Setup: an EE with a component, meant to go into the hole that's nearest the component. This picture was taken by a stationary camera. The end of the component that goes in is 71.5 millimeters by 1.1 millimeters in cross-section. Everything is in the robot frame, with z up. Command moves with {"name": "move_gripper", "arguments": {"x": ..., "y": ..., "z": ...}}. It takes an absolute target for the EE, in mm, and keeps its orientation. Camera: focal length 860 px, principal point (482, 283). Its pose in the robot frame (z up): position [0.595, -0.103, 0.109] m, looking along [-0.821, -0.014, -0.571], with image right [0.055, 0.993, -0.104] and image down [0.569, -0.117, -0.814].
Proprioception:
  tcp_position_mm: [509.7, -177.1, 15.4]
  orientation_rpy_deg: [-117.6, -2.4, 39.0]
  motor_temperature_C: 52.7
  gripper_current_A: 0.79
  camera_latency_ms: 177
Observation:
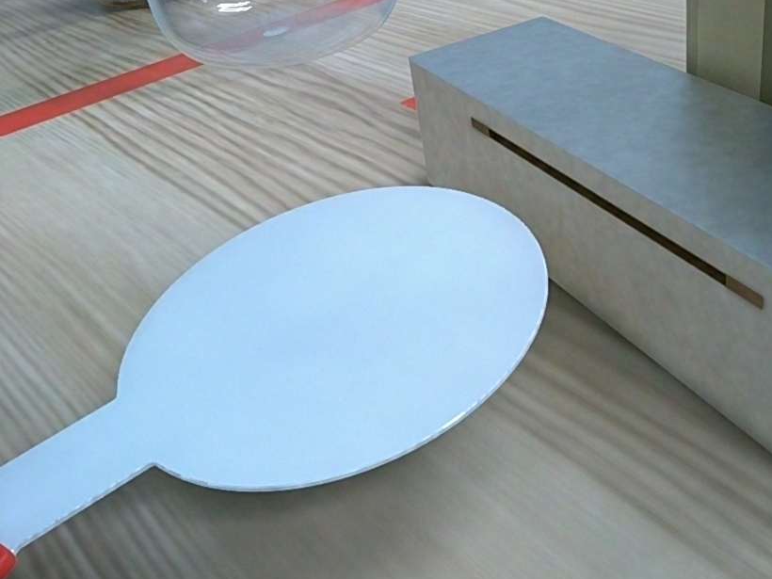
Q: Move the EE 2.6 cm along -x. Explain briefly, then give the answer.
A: Now at [509.7, -177.1, 15.4]
Move by [-26.0, 0.0, 0.0]
x: 509.7 - 26.0 = 483.7
y: -177.1 + 0.0 = -177.1
z: 15.4 + 0.0 = 15.4
Answer: {"name": "move_gripper", "arguments": {"x": 483.7, "y": -177.1, "z": 15.4}}
